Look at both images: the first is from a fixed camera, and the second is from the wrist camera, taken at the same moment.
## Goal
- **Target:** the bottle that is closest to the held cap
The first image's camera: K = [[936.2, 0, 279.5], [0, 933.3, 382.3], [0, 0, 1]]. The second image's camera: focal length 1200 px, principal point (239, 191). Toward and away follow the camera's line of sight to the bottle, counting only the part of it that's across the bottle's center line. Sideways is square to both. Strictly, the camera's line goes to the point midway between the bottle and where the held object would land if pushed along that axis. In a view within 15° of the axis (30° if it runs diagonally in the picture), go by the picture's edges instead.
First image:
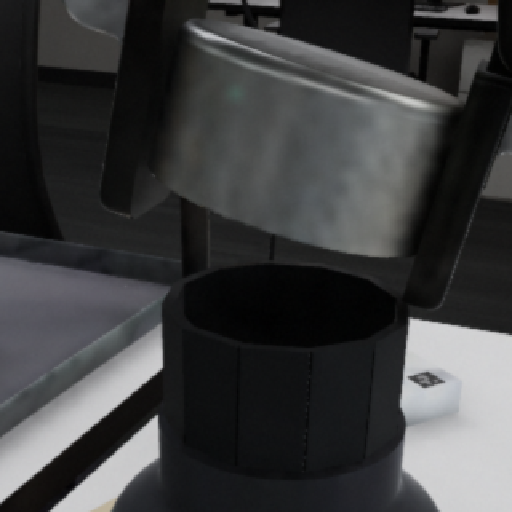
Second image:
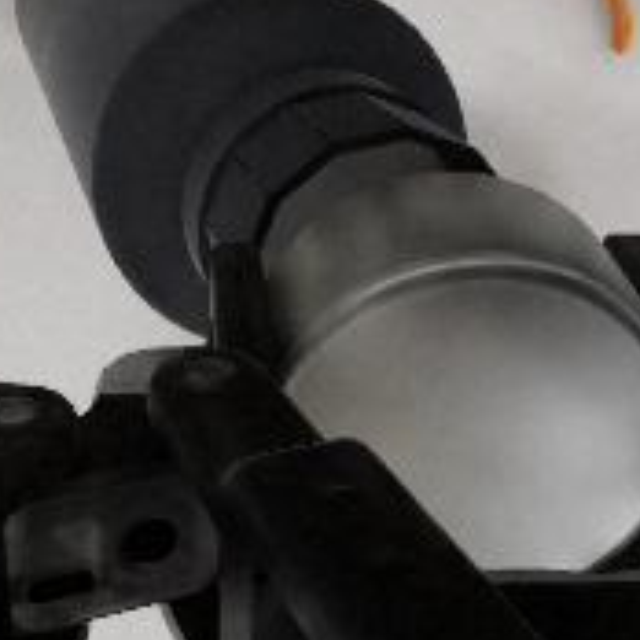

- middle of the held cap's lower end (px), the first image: (289, 201)
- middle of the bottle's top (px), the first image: (286, 300)
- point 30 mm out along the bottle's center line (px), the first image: (292, 128)
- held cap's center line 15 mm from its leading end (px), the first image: (315, 116)
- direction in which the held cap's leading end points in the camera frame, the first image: [-0.28, 0.88, 0.40]
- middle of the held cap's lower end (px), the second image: (437, 345)
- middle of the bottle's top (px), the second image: (387, 274)
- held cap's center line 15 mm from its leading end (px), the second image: (457, 408)
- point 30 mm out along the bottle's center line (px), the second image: (475, 362)
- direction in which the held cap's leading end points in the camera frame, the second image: [-0.01, -0.39, 0.92]
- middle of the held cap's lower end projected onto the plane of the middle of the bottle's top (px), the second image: (392, 298)
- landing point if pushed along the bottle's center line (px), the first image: (286, 292)

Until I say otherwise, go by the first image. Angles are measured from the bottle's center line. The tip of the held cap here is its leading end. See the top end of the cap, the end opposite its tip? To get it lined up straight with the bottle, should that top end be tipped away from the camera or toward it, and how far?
Toward the camera, 2.4 degrees.

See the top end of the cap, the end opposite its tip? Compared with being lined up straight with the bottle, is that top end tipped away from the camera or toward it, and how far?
Away from the camera, 2.4 degrees.

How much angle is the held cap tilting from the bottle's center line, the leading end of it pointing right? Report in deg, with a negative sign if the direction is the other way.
-14.4

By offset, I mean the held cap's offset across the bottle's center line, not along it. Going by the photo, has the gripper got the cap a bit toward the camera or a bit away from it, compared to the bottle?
A bit away from the camera, 3.8 mm.

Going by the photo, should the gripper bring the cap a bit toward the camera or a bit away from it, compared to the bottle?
A bit toward the camera, 3.8 mm.
